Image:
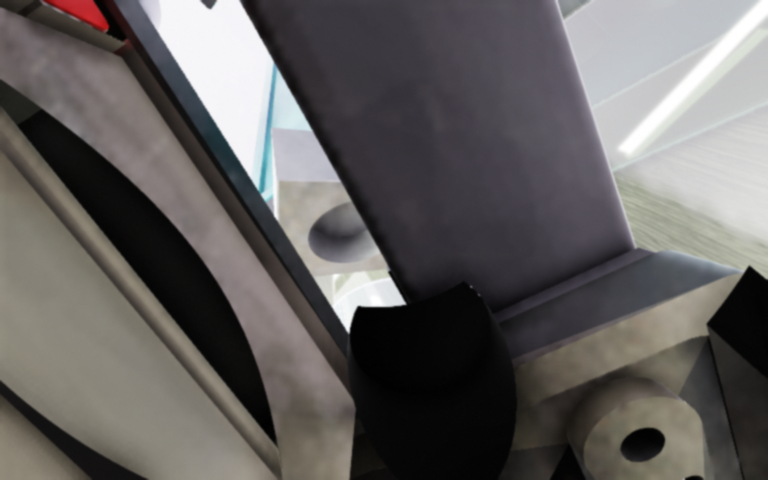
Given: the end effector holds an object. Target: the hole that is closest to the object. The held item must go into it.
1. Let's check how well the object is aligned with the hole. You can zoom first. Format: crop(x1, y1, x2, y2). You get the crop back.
crop(280, 160, 500, 380)
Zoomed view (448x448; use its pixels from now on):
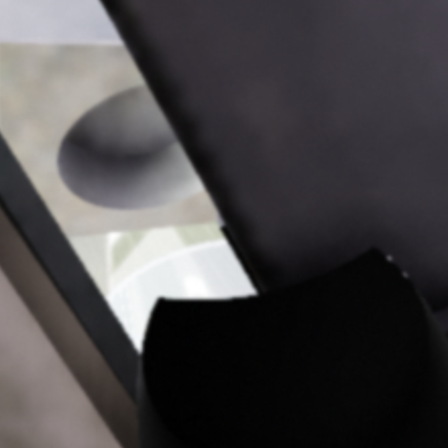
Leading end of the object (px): [198, 294]
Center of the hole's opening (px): [156, 152]
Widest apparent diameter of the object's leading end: 197 px
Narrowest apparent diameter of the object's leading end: 86 px
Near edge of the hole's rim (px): [136, 86]
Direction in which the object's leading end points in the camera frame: [-0.28, -0.75, 0.60]
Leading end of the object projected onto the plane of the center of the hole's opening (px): [162, 175]

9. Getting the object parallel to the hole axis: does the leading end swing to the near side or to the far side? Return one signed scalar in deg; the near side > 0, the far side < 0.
1.3

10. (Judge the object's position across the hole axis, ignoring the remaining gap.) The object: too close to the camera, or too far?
Too far
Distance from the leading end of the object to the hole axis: 8.7 mm
